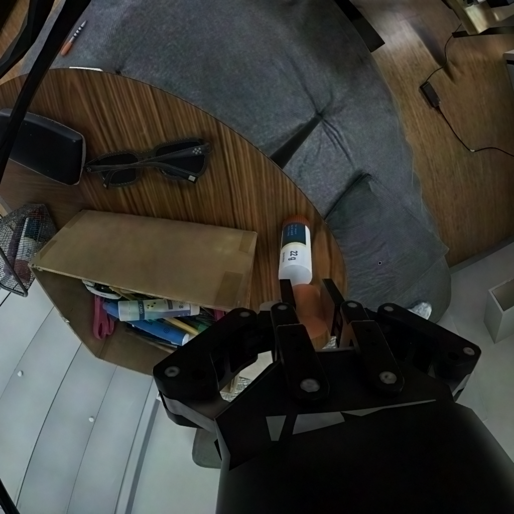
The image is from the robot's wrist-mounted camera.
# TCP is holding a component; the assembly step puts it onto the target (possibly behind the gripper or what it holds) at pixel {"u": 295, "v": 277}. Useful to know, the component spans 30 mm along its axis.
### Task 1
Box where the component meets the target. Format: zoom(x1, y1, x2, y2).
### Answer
zoom(240, 210, 360, 330)
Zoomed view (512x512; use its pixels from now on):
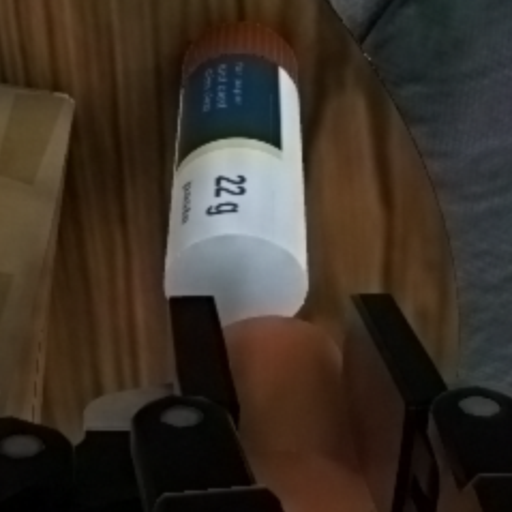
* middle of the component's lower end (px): (263, 376)
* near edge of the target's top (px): (235, 233)
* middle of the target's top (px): (235, 287)
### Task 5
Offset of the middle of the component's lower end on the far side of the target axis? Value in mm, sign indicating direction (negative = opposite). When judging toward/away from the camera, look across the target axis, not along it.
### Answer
-1.1
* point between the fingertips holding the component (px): (276, 351)
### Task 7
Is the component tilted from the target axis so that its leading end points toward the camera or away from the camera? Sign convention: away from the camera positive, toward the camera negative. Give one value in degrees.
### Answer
6.4
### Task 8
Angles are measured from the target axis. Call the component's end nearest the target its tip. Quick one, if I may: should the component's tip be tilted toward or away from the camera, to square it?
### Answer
Toward
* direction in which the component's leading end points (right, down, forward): [0.02, -0.55, 0.83]
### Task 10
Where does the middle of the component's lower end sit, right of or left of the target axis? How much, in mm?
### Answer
right, 5.3 mm
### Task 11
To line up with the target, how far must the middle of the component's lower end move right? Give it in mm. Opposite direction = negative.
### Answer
-5.3
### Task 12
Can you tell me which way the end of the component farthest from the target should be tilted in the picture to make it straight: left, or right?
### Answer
Left
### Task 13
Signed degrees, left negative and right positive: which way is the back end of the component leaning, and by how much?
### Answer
+7.0°
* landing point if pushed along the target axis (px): (264, 284)
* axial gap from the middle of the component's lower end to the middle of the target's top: 22.6 mm
